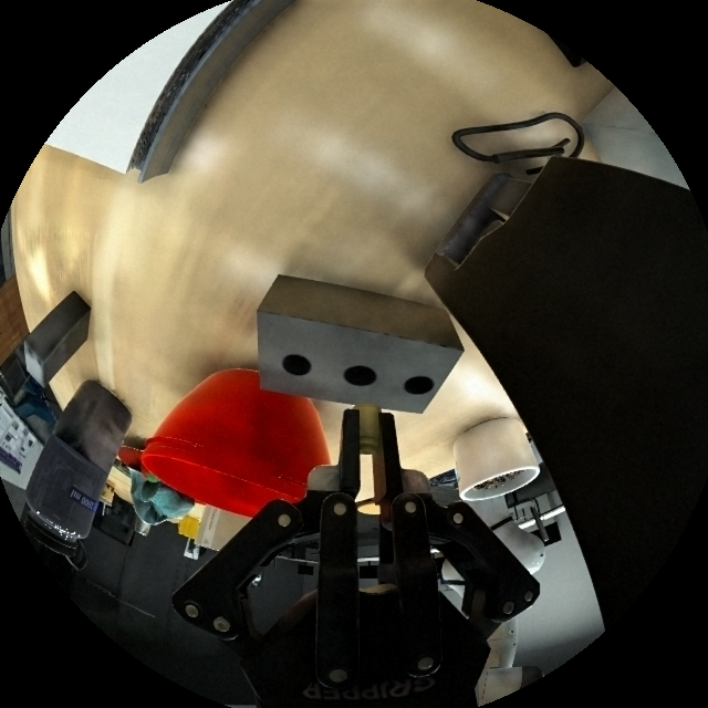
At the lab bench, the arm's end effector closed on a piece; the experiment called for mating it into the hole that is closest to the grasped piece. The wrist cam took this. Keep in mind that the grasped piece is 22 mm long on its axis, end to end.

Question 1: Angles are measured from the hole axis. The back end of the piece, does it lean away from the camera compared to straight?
Yes

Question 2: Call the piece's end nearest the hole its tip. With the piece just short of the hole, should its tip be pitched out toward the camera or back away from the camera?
Back away from the camera

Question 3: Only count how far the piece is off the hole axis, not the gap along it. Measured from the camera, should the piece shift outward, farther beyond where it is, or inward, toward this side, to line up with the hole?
Inward

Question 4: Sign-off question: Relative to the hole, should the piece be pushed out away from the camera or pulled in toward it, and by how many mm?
In toward the camera, 9 mm

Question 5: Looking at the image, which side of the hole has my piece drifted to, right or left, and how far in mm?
Right, 3 mm

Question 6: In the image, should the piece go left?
Yes

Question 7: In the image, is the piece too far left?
No
